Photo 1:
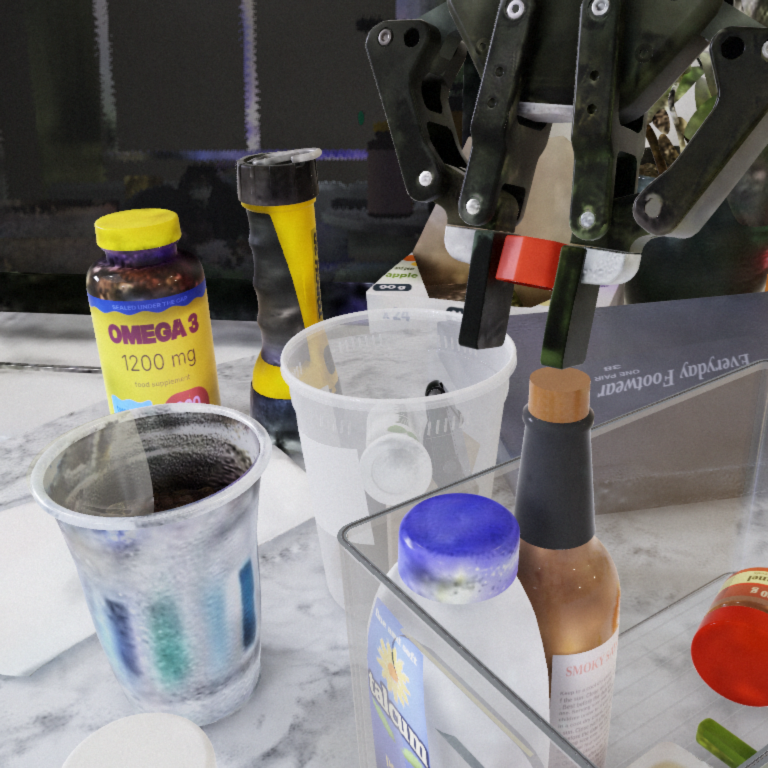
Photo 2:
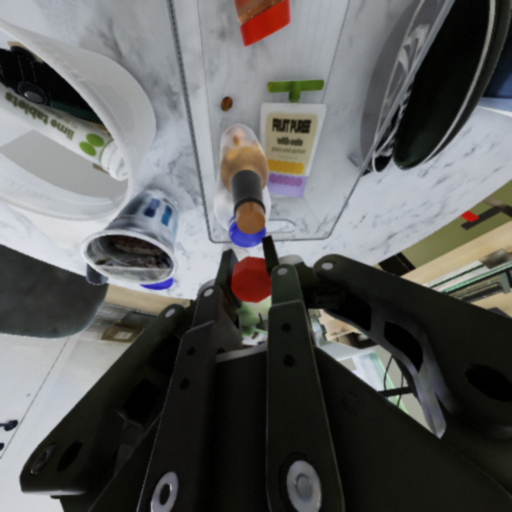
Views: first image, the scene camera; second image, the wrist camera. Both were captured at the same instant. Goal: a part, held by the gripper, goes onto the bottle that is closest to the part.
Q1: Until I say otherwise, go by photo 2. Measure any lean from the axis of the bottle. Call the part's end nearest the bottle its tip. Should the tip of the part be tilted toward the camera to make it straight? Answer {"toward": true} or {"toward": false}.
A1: {"toward": true}
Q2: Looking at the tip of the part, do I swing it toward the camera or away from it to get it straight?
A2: Toward
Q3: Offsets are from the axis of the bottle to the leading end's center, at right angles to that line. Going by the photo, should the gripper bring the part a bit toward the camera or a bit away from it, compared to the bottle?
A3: A bit toward the camera, 11.1 mm.
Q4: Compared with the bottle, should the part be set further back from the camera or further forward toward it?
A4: Further forward
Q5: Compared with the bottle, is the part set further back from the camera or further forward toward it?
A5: Further back
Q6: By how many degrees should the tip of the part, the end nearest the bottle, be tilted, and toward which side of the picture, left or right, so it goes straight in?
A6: 5° to the left
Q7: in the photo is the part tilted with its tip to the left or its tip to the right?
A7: right
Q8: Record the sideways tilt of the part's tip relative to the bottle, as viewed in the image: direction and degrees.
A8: Right, 5°
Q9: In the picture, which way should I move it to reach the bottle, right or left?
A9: right
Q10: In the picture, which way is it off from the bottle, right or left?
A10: left
